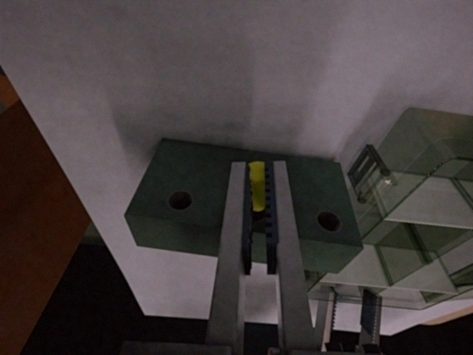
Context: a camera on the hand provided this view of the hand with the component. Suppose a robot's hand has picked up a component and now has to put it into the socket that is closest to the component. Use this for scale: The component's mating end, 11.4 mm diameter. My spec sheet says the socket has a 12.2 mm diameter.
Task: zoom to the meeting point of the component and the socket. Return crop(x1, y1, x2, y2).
crop(200, 130, 300, 230)
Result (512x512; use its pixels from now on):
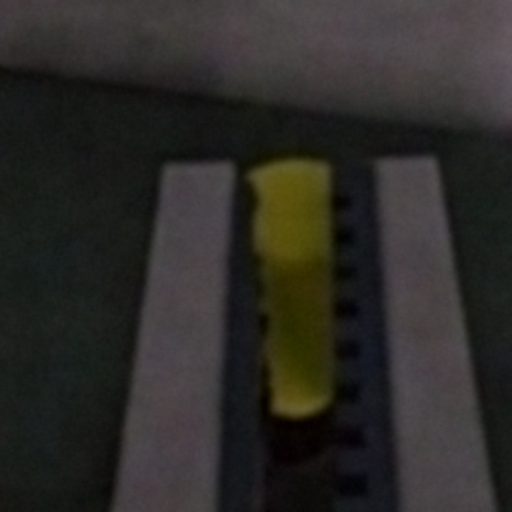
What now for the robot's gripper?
Tilt the component's tail end 8° to the right and 2° nearer to the camera, pivoting on its leading end. Move the component 0.6 mm to the left. Then push it straight in.
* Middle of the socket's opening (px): (280, 413)
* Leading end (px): (293, 390)
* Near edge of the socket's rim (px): (267, 462)
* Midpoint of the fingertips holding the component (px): (302, 262)
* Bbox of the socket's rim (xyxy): [221, 364, 340, 464]
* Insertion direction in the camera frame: [-0.10, 0.67, 0.73]
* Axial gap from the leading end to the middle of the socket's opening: 3.8 mm
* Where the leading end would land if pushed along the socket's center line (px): (286, 412)
